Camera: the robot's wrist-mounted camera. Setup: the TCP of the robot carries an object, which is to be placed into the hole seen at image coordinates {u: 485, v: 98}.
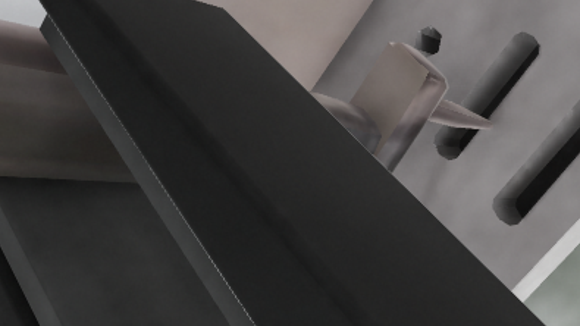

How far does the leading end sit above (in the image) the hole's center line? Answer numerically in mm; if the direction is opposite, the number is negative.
-15
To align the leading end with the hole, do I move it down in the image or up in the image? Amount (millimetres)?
up, 15 mm
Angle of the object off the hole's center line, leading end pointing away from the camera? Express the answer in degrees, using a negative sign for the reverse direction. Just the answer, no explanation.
-4
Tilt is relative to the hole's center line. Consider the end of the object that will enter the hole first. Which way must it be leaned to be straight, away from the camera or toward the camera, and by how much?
Away from the camera, 4°
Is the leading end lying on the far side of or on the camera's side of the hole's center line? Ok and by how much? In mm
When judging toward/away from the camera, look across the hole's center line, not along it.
far side, 4 mm
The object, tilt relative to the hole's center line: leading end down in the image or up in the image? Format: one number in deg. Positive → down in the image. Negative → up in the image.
2
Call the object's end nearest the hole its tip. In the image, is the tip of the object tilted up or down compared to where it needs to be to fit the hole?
down
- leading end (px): x=453, y=171
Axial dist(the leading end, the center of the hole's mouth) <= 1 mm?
yes
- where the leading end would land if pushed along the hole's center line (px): x=453, y=171
